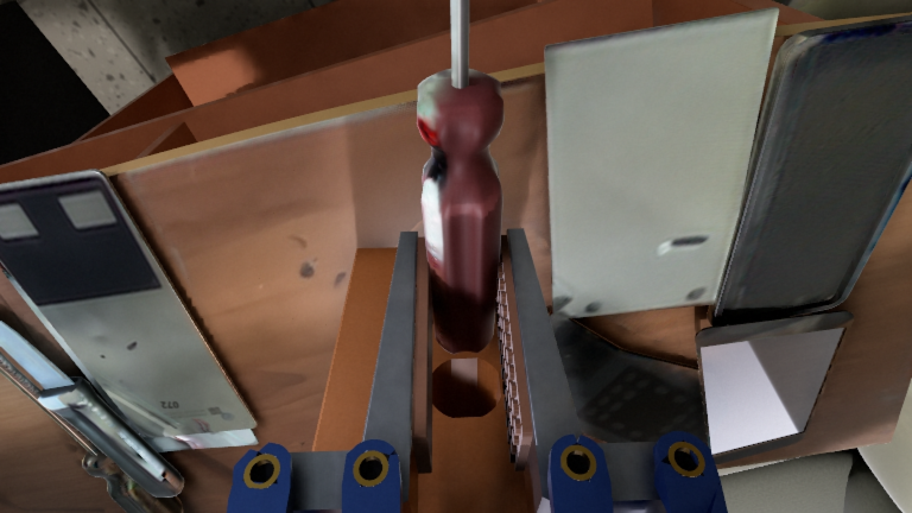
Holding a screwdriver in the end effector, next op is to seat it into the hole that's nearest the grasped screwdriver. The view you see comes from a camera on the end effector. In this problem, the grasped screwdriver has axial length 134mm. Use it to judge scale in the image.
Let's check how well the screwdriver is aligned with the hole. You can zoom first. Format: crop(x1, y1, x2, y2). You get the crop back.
crop(240, 43, 710, 513)
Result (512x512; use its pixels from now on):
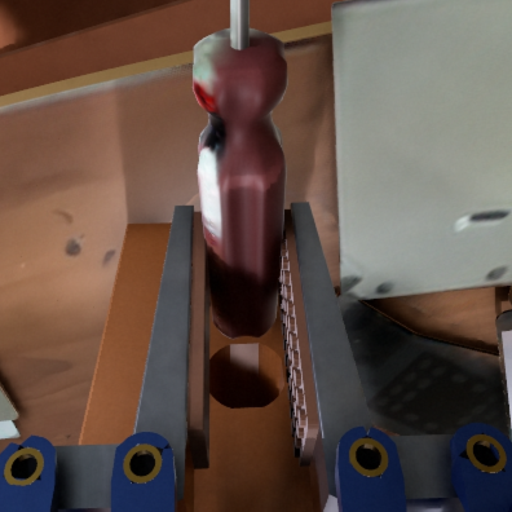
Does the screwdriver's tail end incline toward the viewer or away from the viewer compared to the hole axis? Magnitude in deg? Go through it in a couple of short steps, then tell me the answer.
If it were straight, the screwdriver would be seen about 45° from end-on
It's seen about 33° from end-on
Its tail end leans 45 - 33 = 12° toward the viewer, so its leading end points away from the viewer
Final answer: toward, 12°
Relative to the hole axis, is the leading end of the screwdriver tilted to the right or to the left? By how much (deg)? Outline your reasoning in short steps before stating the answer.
Leading end at (244, 313)
50 mm back along its center line: (243, 184)
If it were straight, that would be at (246, 156)
The difference has a component of 2.5 px to the left
At about 4.52 px/mm, that's 2.5 / 4.52 = 0.6 mm
Its tail end leans asin(0.6 / 50) = 1° that way, so its leading end points to the right
Final answer: right, 1°
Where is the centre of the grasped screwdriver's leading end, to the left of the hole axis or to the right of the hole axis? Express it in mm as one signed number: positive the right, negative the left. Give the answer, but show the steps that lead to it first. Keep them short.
Leading end at (244, 313), hole at (246, 373)
Gap along the axis ≈ 11.4 mm
Pushed straight in, it lands at (244, 340)
Its miss has a component of 2.2 px to the left
Scale that way ≈ 3.5 px/mm
Offset = 2.2 / 3.5 = 0.6 mm
Final answer: -0.6
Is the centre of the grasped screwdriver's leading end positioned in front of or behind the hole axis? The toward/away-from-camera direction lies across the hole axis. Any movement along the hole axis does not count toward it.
behind
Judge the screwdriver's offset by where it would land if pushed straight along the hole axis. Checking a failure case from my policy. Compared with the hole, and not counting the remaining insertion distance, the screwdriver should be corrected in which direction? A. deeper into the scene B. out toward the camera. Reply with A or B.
B
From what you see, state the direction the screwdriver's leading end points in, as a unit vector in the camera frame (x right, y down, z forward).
[0.02, 0.66, 0.75]
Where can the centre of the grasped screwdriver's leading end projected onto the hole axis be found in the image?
(246, 346)
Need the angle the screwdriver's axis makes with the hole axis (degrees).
12°
